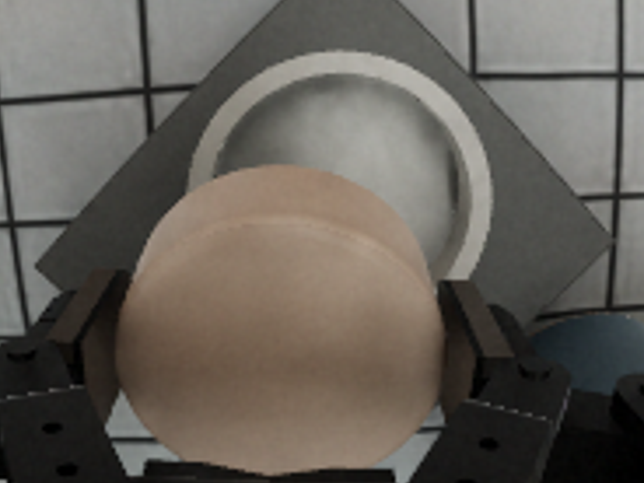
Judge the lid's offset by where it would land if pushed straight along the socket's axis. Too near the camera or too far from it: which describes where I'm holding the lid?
Too far from it.

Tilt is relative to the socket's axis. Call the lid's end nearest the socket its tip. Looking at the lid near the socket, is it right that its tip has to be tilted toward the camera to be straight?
No

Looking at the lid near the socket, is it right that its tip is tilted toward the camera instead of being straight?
Yes

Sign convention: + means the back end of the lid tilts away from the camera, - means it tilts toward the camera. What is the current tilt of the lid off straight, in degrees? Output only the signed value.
+11

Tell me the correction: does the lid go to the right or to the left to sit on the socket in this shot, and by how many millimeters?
To the right, 14.9 millimeters

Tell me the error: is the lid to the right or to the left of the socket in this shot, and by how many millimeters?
To the left, 14.9 millimeters
